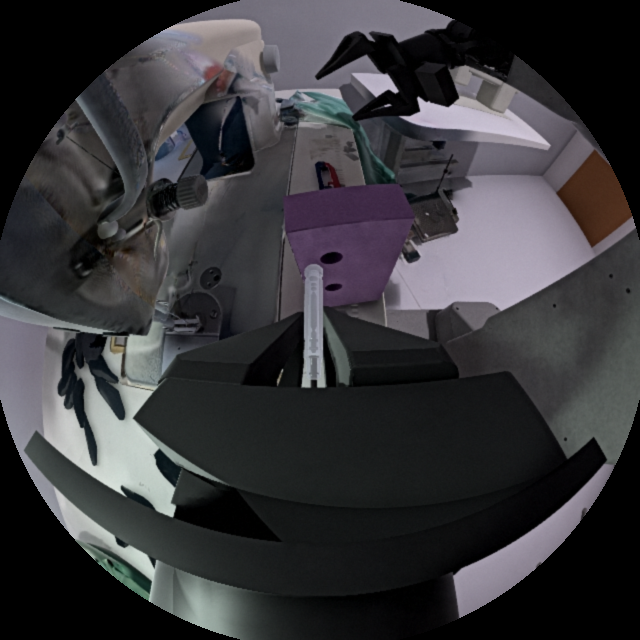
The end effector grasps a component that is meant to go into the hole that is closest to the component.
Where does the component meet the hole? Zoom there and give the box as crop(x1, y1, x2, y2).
crop(260, 230, 360, 330)
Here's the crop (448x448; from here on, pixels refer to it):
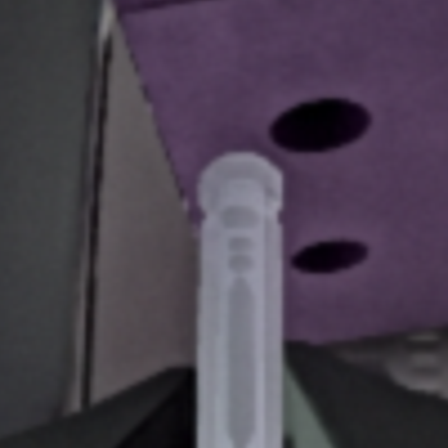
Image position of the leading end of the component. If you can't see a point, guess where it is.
[241, 167]
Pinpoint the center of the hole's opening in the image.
[320, 126]
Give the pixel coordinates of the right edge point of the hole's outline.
[370, 119]
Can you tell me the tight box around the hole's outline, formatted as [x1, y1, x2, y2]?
[269, 98, 370, 152]
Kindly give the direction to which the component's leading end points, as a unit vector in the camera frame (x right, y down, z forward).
[-0.01, -0.95, 0.30]
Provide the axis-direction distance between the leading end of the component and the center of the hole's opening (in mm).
2 mm
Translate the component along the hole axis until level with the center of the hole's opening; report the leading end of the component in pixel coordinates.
[239, 156]
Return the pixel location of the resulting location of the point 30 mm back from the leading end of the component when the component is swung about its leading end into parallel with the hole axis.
[273, 401]
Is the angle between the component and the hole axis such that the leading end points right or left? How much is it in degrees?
right, 6.9°
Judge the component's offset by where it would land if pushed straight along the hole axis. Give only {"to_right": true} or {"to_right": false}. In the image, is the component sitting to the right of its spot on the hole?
{"to_right": false}
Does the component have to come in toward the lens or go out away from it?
in
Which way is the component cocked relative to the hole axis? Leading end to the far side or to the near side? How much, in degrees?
far side, 2.0°
